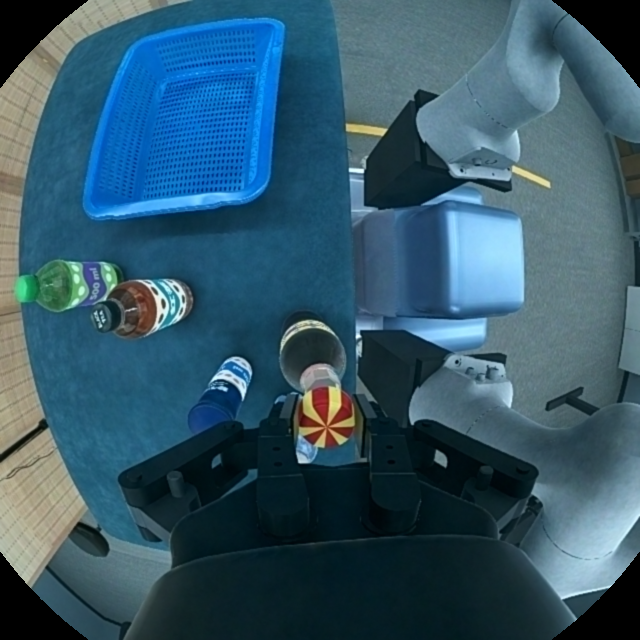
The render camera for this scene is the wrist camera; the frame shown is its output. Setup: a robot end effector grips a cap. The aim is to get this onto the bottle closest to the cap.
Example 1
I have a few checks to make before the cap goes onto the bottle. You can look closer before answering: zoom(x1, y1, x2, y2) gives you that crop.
zoom(260, 350, 380, 470)
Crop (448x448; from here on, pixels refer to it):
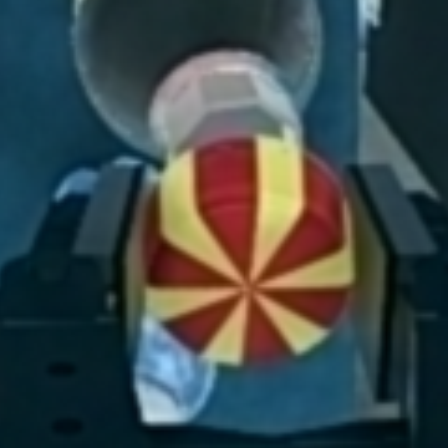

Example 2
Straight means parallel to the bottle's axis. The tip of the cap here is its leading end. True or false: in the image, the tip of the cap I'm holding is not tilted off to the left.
True

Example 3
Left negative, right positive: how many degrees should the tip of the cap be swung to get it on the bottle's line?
-7°

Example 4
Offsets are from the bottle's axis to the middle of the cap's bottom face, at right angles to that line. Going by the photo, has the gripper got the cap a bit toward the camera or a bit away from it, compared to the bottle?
A bit toward the camera, 2.6 mm.

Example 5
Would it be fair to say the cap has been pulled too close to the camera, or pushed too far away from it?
pulled

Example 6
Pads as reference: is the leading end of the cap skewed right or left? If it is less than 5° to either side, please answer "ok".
ok

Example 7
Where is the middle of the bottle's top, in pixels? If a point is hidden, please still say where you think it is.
x=238, y=162

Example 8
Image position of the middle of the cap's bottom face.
x=246, y=225

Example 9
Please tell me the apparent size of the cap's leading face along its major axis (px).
204 px

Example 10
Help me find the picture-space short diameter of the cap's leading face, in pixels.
173 px

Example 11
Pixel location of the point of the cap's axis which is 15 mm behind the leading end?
x=248, y=277

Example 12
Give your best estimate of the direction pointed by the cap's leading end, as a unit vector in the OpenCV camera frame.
[-0.01, -0.19, 0.98]

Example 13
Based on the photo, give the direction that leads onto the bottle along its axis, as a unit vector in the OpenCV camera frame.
[-0.12, -0.15, 0.98]

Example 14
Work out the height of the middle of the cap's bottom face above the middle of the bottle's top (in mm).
28.8 mm

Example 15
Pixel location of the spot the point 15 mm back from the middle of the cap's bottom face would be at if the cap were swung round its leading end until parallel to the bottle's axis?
x=260, y=273

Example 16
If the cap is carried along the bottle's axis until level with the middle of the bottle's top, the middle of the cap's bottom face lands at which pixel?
x=224, y=152
